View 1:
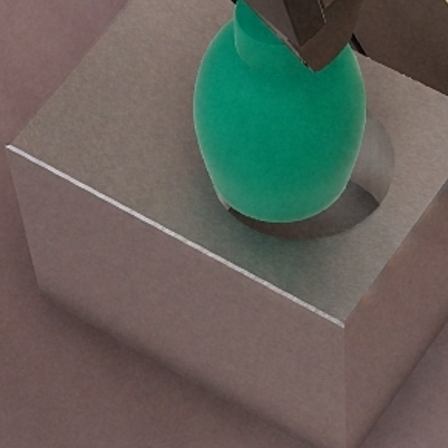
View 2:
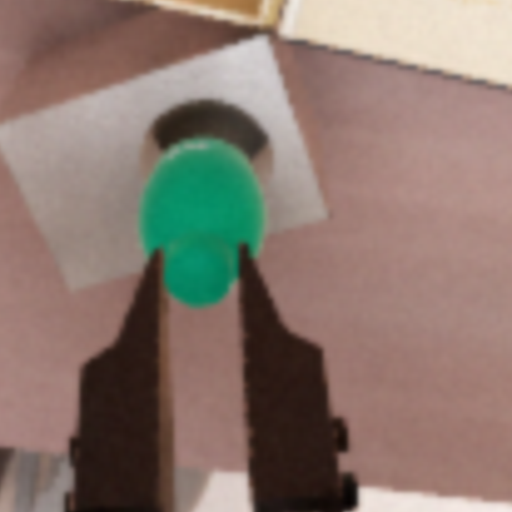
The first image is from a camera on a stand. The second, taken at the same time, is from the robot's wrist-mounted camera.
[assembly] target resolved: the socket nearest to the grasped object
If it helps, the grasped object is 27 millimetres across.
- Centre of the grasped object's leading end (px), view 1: (280, 166)
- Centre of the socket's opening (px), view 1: (302, 162)
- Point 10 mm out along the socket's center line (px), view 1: (300, 126)
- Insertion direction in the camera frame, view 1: [0.05, 0.54, 0.84]
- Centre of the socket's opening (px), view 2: (206, 162)
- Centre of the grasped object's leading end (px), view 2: (204, 182)
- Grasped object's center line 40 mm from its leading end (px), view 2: (198, 276)
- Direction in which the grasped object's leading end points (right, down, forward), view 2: [0.06, -0.47, 0.88]
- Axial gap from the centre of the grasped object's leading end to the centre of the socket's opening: 1.9 mm
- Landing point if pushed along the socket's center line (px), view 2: (204, 178)
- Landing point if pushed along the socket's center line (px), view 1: (280, 173)

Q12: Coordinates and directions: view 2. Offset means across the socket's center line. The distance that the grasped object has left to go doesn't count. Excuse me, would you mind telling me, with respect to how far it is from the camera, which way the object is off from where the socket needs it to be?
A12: Too far from the camera

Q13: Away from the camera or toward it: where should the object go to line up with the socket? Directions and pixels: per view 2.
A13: Toward it

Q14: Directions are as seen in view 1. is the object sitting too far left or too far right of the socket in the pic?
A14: too far left

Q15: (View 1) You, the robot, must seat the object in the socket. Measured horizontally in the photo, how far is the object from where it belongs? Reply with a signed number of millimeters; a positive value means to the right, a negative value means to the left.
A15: -3.6 mm

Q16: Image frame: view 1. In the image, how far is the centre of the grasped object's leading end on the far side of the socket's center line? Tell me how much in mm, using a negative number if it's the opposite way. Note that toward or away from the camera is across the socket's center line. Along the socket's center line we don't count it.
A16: -2.1
